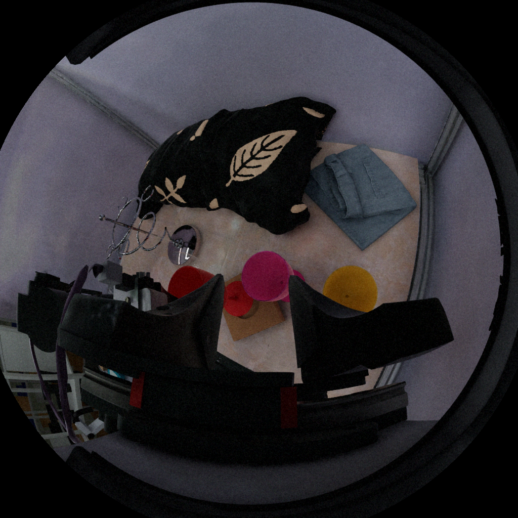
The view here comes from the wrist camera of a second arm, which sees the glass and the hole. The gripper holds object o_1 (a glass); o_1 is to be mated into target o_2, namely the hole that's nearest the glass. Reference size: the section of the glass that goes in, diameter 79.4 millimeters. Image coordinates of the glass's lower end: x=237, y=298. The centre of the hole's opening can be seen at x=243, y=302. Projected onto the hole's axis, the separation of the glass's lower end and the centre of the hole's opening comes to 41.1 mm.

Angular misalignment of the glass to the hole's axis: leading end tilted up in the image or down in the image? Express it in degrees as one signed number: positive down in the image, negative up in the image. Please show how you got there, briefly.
Leading end at x=237, y=298
50 mm back along its center line: x=225, y=297
If it were straight, that would be at x=225, y=297
The difference has a component of 0.2 px up in the image
At about 0.5 px/mm, that's 0.2 / 0.5 = 0.4 mm
Its rear end leans asin(0.4 / 50) = 0° that way
Answer: 0

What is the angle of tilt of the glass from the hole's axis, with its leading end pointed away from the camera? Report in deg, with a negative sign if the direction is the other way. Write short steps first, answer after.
If it were straight, the glass would be seen about 29° from end-on
It's seen about 30° from end-on
Its rear end leans 30 - 29 = 1° farther from the camera, so its leading end points closer to the camera
Answer: -1

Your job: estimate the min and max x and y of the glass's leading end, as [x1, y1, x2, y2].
[222, 281, 253, 316]

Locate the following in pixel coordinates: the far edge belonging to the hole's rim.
x=229, y=300

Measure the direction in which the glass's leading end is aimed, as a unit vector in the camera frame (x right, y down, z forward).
[0.39, 0.23, 0.89]

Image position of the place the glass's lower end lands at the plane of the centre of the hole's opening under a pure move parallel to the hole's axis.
x=245, y=299
